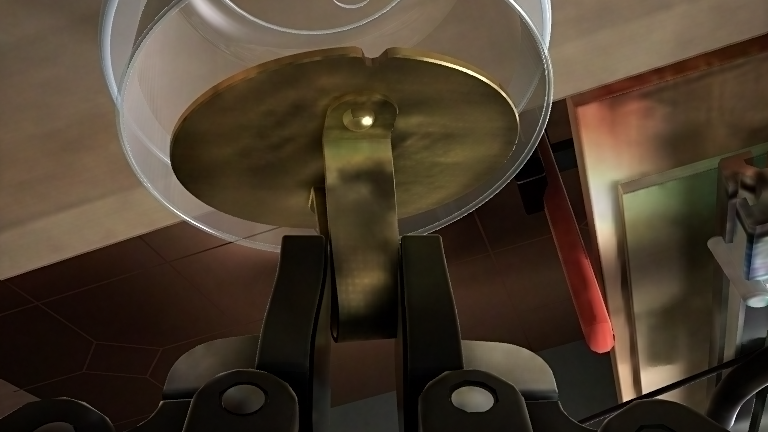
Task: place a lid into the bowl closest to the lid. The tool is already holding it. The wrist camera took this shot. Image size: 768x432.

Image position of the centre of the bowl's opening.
[341, 132]
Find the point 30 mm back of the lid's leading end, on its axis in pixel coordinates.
[365, 315]
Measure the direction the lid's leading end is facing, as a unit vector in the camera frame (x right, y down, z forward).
[-0.12, -0.90, 0.41]
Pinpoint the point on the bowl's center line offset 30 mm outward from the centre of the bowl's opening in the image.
[358, 255]
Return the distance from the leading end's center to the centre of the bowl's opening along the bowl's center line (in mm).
17.0 mm
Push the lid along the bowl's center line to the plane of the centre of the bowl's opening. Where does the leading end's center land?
[337, 82]
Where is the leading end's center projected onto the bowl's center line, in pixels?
[350, 198]
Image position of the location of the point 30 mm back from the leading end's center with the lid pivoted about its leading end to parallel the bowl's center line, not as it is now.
[367, 297]
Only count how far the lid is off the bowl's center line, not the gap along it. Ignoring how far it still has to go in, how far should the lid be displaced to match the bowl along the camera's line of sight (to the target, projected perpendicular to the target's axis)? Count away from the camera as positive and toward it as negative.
+13.6 mm
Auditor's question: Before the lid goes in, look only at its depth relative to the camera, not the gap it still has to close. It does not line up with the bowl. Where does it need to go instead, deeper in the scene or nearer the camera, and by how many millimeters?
Deeper in the scene, 13.6 mm
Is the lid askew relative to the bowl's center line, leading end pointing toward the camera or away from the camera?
toward
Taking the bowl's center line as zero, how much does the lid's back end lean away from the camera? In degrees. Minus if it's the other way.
+12.3
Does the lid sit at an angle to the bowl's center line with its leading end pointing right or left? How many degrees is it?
right, 1.3°
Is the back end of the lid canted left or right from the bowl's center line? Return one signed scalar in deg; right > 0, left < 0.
-1.3
